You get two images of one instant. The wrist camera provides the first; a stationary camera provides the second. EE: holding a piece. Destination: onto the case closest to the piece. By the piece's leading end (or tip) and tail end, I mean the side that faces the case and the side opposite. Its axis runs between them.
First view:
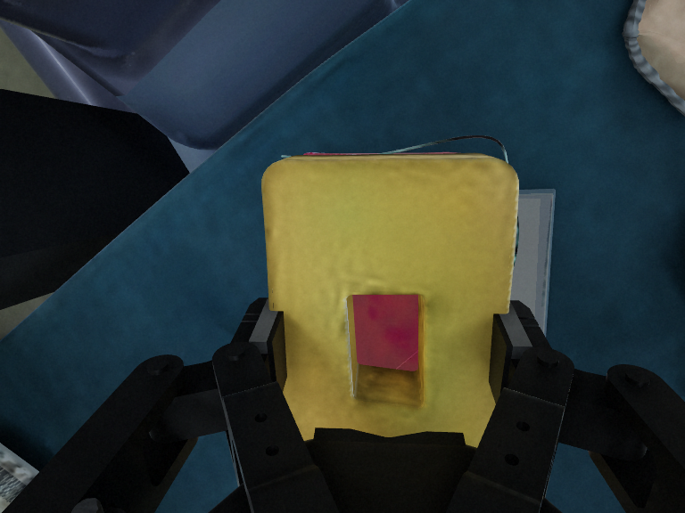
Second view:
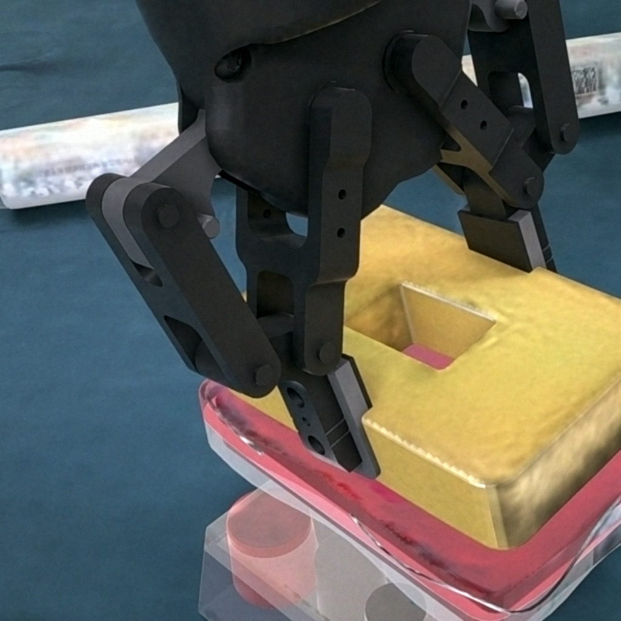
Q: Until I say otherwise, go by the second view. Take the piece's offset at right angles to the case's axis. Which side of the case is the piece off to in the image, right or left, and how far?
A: Right, 4.0 mm

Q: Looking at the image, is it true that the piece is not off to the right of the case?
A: No

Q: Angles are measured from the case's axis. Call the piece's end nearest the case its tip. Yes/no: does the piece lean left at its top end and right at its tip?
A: yes

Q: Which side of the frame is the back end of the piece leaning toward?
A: Left

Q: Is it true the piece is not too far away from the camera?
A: Yes

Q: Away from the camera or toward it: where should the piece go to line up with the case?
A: Away from it
